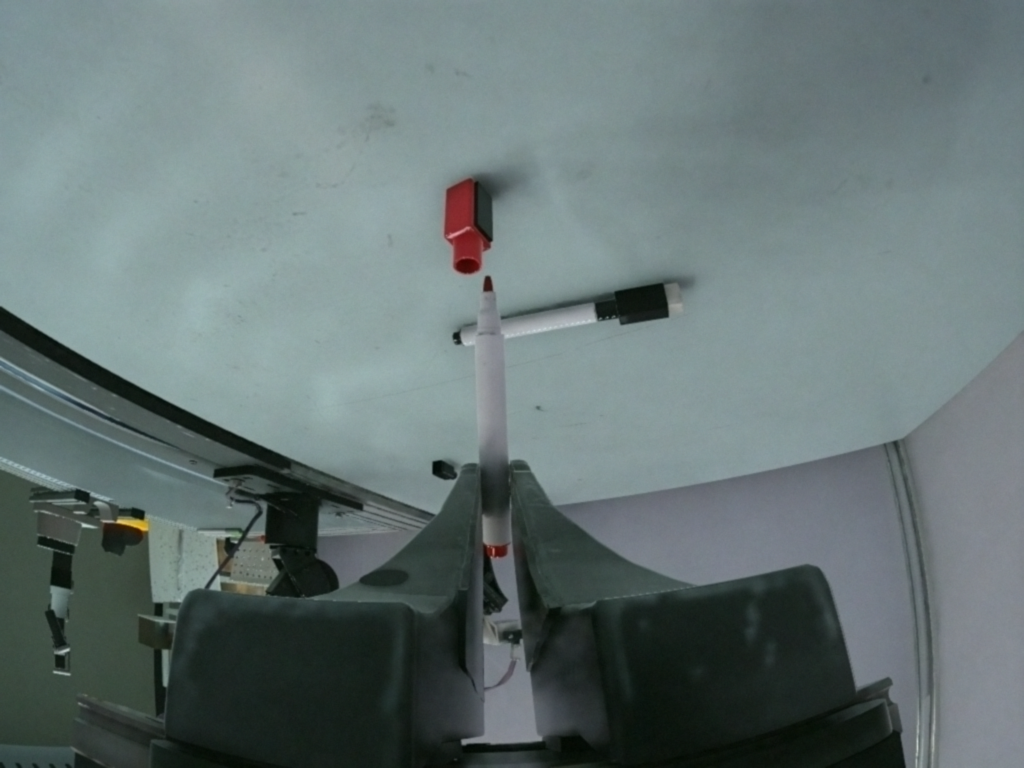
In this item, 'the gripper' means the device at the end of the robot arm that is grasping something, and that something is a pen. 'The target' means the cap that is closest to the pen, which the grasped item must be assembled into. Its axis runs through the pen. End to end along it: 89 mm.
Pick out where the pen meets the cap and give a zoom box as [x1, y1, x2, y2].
[430, 220, 580, 370]
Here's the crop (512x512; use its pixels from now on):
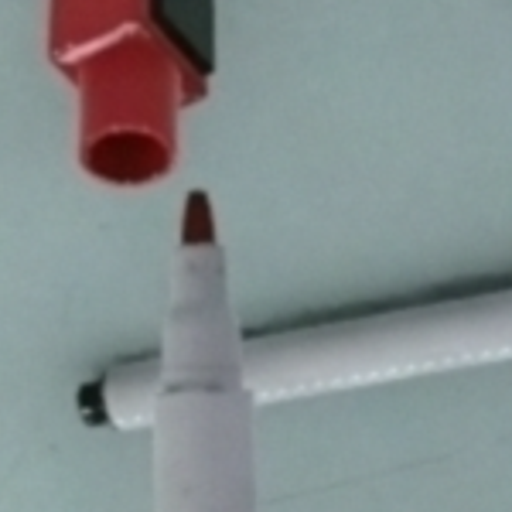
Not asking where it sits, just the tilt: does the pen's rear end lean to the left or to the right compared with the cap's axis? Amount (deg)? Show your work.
Leading end at [197, 189]
20 mm back along its center line: [204, 412]
If it were straight, that would be at [202, 377]
The difference has a component of 3.9 px to the right
At about 11.65 px/mm, that's 3.9 / 11.65 = 0.3 mm
Its rear end leans asin(0.3 / 20) = 1° that way, so its leading end points to the left
Answer: right, 1 degree
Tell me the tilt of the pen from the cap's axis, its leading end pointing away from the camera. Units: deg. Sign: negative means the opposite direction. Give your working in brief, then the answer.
If it were straight, the pen would be seen about 51° from end-on
It's seen about 81° from end-on
Its rear end leans 81 - 51 = 30° further from the camera, so its leading end points nearer to the camera
Answer: -30
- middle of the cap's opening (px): [128, 157]
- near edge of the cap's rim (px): [127, 130]
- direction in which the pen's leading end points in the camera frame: [-0.03, -1.00, -0.08]
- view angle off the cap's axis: 50 degrees
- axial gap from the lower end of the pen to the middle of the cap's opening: 3.6 mm
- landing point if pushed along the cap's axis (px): [196, 158]
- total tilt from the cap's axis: 30 degrees
